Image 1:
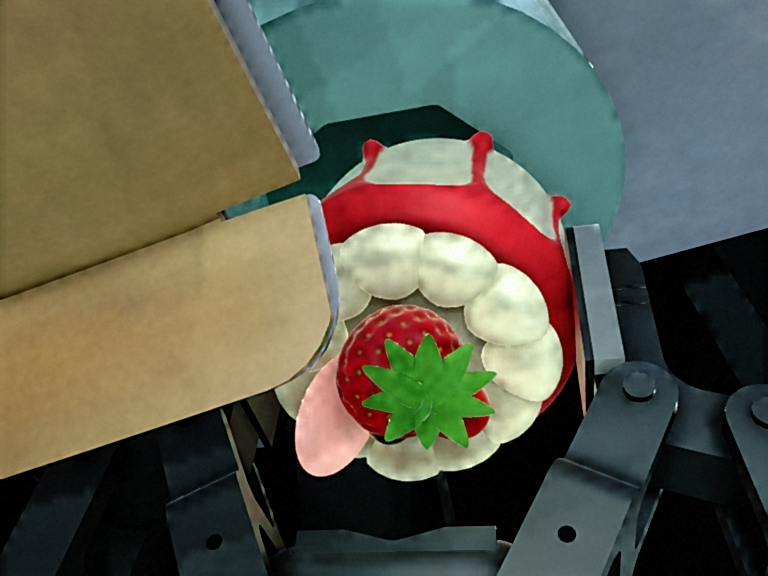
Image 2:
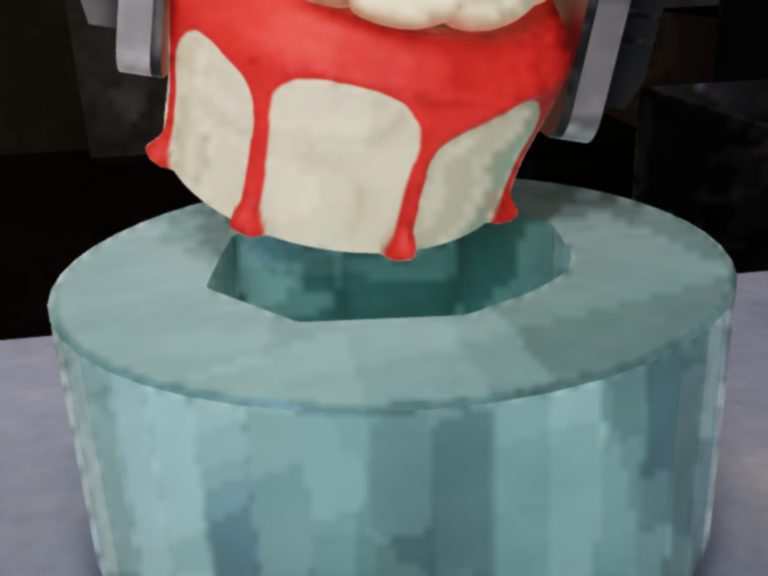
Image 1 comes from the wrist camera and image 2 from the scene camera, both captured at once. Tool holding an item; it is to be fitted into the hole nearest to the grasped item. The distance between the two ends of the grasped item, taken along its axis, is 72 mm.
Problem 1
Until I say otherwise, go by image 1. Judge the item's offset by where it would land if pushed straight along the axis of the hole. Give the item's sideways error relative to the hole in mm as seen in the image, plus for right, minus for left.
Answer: +8 mm
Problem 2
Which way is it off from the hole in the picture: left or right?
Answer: Right
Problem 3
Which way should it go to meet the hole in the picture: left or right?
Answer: Left
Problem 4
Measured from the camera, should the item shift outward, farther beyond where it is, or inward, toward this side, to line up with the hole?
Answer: Outward
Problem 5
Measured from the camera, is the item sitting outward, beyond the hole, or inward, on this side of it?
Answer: Inward
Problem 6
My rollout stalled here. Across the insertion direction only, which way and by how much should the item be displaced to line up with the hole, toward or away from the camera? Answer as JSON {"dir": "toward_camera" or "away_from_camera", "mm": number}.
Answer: {"dir": "away_from_camera", "mm": 1}
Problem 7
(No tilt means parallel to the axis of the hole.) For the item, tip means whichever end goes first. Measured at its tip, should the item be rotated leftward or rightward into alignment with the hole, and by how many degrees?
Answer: Leftward, 12°
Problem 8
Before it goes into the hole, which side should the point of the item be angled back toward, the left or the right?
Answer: It should be angled back toward the left.
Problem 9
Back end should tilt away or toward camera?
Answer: away
